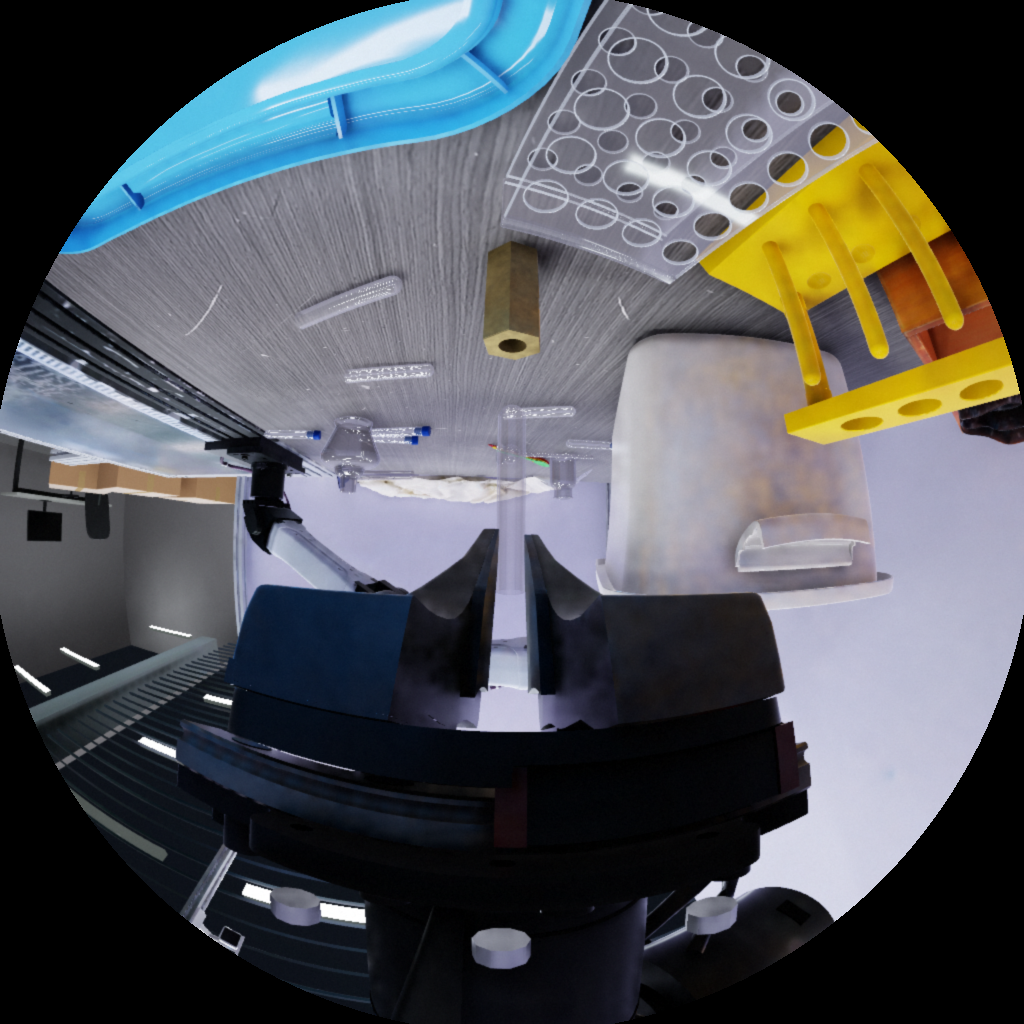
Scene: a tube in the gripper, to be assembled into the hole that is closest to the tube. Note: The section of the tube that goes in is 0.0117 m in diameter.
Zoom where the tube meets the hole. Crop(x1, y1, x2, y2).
crop(400, 330, 630, 560)
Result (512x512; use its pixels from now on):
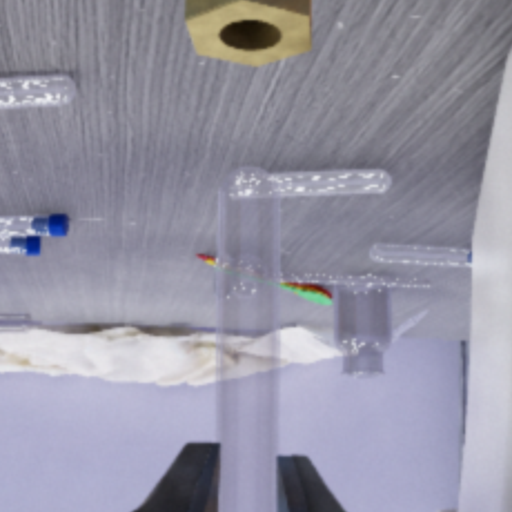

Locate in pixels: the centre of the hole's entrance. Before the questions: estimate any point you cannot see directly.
[250, 35]

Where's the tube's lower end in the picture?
[249, 167]

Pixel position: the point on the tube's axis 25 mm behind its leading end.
[248, 296]

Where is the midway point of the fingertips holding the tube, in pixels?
[247, 443]

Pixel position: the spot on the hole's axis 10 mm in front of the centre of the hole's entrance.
[249, 78]

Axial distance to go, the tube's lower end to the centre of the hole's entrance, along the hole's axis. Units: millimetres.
29.0 mm

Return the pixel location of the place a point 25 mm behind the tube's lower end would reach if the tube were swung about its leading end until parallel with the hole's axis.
[247, 295]

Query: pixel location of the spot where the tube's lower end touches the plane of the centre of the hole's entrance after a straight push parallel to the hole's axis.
[251, 36]

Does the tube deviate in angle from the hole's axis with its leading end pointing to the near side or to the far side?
near side

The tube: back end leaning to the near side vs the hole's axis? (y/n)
no
